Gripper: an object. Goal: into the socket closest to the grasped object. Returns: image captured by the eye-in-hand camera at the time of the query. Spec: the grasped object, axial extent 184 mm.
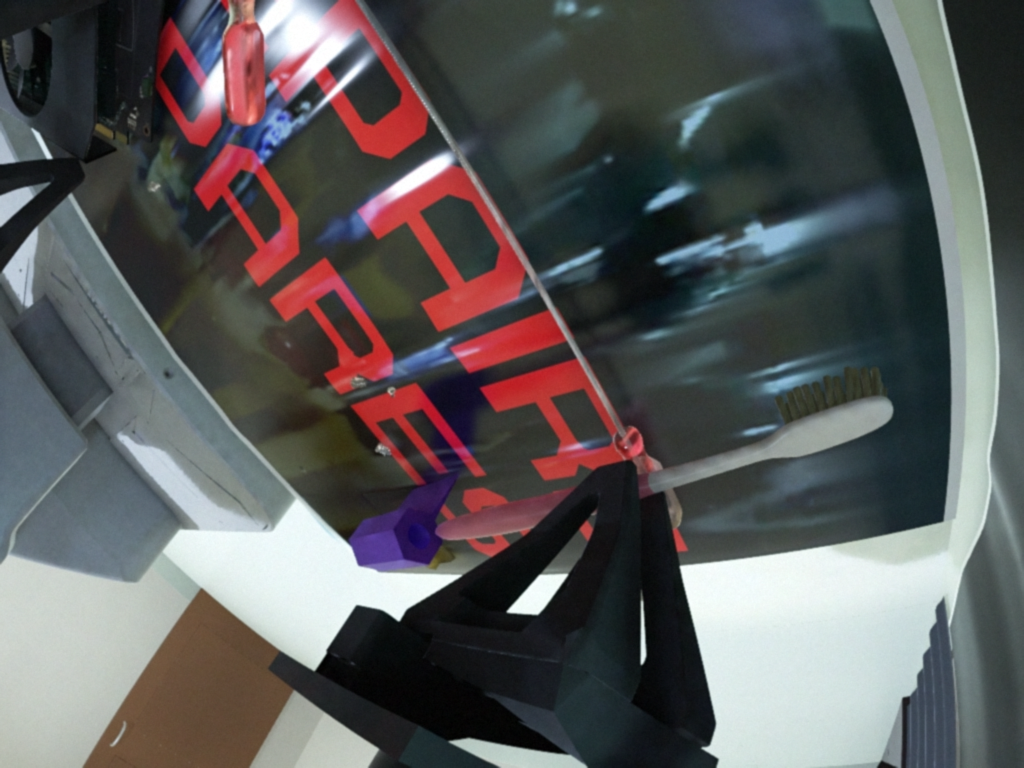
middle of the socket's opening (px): (419, 536)
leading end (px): (437, 532)
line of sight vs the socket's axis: 36°
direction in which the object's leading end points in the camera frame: [-0.69, 0.34, 0.65]
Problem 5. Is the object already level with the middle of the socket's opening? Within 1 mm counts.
no
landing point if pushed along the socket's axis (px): (426, 535)
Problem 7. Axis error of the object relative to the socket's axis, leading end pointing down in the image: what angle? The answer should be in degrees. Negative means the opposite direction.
-1
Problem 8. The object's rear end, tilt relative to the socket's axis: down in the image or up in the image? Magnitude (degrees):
1° down
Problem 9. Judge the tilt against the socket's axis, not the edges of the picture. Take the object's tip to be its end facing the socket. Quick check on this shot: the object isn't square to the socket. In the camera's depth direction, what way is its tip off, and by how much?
Away from the camera, 2°
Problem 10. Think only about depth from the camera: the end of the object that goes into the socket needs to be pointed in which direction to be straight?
Toward the camera
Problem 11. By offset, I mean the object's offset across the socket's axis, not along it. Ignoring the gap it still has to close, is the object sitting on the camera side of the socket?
No
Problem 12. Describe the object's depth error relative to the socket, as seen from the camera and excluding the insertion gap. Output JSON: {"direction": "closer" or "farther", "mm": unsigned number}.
{"direction": "farther", "mm": 4.4}
